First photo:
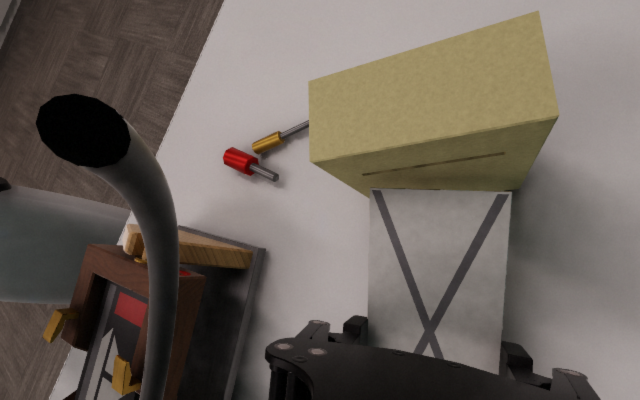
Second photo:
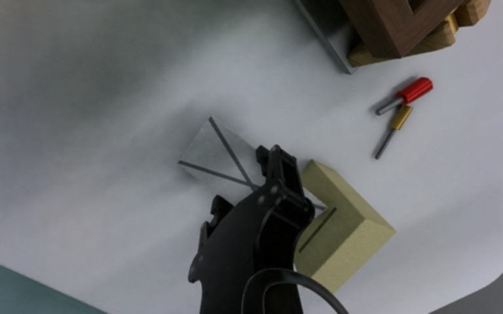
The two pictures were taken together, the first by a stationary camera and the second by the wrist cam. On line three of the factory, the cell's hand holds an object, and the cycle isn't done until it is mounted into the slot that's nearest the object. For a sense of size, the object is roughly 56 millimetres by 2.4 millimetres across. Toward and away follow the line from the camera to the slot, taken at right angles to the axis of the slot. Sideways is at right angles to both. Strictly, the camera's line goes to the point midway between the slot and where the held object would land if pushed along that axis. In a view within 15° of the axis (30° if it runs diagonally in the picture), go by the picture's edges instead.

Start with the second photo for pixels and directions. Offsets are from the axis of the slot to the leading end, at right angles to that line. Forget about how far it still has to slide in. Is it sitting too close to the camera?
No
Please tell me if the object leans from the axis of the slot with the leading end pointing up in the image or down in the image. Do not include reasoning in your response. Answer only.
Down
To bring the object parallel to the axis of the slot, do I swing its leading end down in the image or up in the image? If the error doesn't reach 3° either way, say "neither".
Up
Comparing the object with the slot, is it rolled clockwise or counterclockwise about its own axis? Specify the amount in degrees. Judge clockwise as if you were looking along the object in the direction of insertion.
Clockwise, 5°
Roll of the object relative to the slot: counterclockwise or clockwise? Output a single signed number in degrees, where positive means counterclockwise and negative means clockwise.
-5
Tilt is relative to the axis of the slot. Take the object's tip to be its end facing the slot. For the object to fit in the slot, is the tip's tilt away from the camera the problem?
No
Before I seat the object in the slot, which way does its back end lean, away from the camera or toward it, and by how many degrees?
Away from the camera, by 9 degrees.
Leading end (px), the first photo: (435, 189)
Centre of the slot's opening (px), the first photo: (427, 165)
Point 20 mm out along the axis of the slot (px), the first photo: (432, 212)
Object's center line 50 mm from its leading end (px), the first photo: (430, 302)
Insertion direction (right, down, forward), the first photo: [-0.02, -0.98, 0.21]
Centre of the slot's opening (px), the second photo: (316, 231)
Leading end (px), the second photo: (305, 225)
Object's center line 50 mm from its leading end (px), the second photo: (262, 193)
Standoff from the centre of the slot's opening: 9.8 mm
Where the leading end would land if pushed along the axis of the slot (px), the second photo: (313, 228)
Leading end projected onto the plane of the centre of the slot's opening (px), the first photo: (433, 167)
